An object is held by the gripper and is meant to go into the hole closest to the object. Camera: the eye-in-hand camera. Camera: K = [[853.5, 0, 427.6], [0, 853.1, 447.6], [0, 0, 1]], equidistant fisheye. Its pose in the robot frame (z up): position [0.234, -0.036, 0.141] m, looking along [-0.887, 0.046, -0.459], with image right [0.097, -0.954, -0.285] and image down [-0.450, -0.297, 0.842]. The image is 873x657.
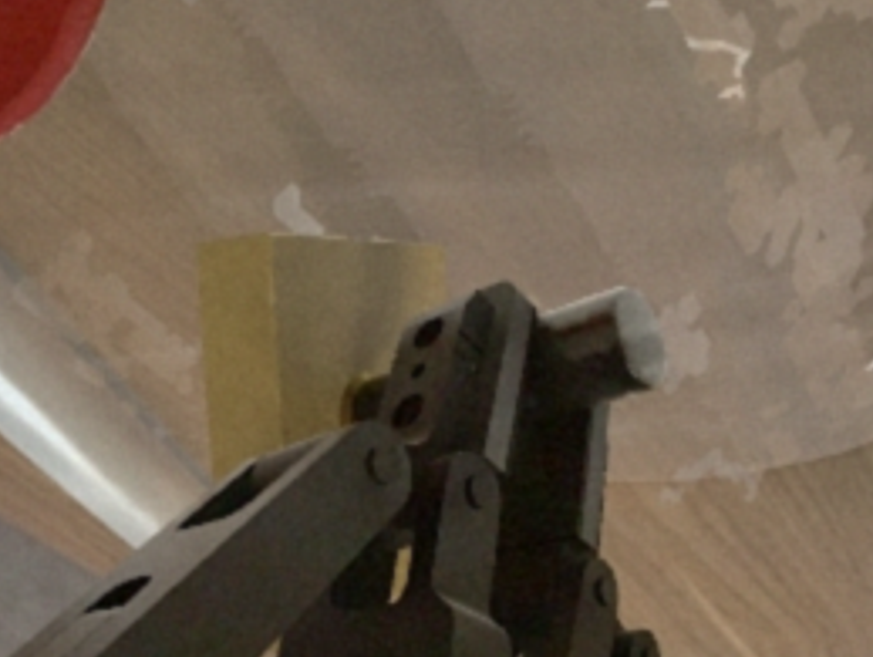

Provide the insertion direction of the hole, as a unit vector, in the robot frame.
[-0.49, 0.87, 0.00]
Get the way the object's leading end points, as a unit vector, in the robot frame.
[-0.73, 0.68, 0.10]
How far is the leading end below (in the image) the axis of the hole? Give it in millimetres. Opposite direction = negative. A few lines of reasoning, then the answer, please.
Leading end at (381, 420), hole at (365, 419)
Gap along the axis ≈ 4.0 mm
Pushed straight in, it lands at (364, 420)
Its miss has a component of 0.6 px down in the image
Scale that way ≈ 4.73 px/mm
Offset = 0.6 / 4.73 = 0.1 mm
So: +0.1
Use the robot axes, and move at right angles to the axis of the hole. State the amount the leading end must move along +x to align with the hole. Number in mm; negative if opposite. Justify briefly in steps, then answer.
Move down in the image ≈ -0.1 mm, along [-0.48, -0.27, 0.83]
Move farther from the camera ≈ 0.3 mm, along [-0.73, -0.41, -0.55]
x: -0.1 × -0.48 + 0.3 × -0.73 = -0.2 mm
So: -0.2
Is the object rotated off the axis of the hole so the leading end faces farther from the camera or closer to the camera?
Farther
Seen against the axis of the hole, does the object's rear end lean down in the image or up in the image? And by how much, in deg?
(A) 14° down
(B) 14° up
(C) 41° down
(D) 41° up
B
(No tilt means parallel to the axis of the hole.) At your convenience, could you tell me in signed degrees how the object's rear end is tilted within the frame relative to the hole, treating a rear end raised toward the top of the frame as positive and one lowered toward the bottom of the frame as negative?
+14°
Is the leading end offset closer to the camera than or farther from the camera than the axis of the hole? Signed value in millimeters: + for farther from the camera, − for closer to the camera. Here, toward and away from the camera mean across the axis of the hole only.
-0.3
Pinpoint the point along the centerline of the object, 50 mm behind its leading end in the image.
(585, 354)
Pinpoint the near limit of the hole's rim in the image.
(338, 418)
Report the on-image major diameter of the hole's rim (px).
95 px
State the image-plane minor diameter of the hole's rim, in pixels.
51 px
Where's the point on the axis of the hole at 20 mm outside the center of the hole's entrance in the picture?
(450, 421)
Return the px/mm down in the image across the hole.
4.7
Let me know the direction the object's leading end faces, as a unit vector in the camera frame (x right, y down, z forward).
[-0.74, 0.21, 0.63]
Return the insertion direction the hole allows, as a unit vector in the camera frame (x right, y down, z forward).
[-0.88, -0.04, 0.48]
